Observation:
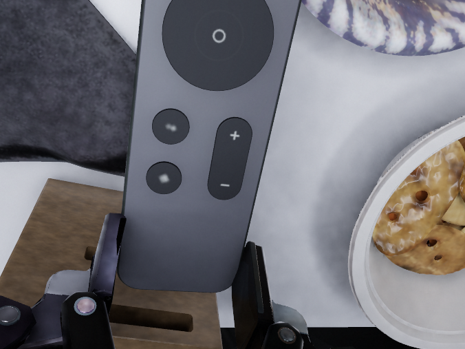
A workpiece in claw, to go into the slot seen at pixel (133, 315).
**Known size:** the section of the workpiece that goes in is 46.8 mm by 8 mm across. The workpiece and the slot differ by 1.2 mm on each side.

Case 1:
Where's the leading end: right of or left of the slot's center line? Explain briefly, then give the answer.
Leading end at (174, 286), slot at (133, 315)
Gap along the axis ≈ 17.1 mm
Pushed straight in, it lands at (165, 319)
Its miss has a component of 32.1 px right
Scale that way ≈ 2.47 px/mm
Offset = 32.1 / 2.47 = 13.0 mm
Answer: Right

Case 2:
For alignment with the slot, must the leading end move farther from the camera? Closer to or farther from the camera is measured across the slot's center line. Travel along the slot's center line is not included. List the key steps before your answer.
Leading end at (174, 286), slot at (133, 315)
Gap along the axis ≈ 17.1 mm
Pushed straight in, it lands at (165, 319)
Its miss has a component of 3.8 px farther from the camera
Scale that way ≈ 1.73 px/mm
Offset = 3.8 / 1.73 = 2.2 mm
Answer: No

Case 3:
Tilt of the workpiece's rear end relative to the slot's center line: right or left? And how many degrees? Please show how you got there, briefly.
Leading end at (174, 286)
50 mm back along its center line: (193, 173)
If it were straight, that would be at (204, 176)
The difference has a component of 12.2 px left
At about 2.86 px/mm, that's 12.2 / 2.86 = 4.3 mm
Its rear end leans asin(4.3 / 50) = 5° that way, so its leading end points right
Answer: 5° left

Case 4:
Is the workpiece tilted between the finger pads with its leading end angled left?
No

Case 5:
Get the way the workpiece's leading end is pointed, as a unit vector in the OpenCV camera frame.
[-0.18, 0.88, 0.44]
